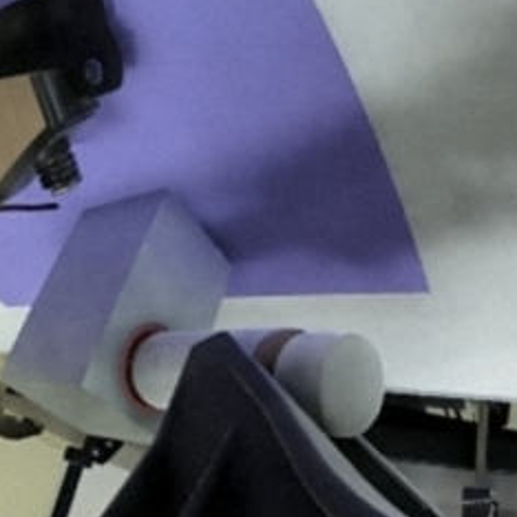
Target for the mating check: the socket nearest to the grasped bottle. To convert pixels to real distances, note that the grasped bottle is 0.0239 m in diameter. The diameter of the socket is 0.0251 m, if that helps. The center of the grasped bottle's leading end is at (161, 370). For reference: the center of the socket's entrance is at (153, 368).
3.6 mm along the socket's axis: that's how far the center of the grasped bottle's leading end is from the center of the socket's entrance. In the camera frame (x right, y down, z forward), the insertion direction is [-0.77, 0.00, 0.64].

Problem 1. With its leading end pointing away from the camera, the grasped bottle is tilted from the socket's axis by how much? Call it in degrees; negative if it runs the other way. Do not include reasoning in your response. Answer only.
19
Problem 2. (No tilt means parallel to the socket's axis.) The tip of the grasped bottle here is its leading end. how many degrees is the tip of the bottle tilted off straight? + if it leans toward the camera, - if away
-19°
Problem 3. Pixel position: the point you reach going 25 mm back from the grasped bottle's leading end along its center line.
(205, 373)
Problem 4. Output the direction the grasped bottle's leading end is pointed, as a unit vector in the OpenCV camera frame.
[-0.51, 0.00, 0.86]
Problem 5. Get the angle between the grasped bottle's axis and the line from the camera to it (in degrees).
29
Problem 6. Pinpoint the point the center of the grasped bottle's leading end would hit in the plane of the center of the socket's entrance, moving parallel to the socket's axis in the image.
(152, 369)
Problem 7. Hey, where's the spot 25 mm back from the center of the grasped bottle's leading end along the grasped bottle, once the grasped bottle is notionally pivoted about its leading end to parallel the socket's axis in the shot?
(227, 372)
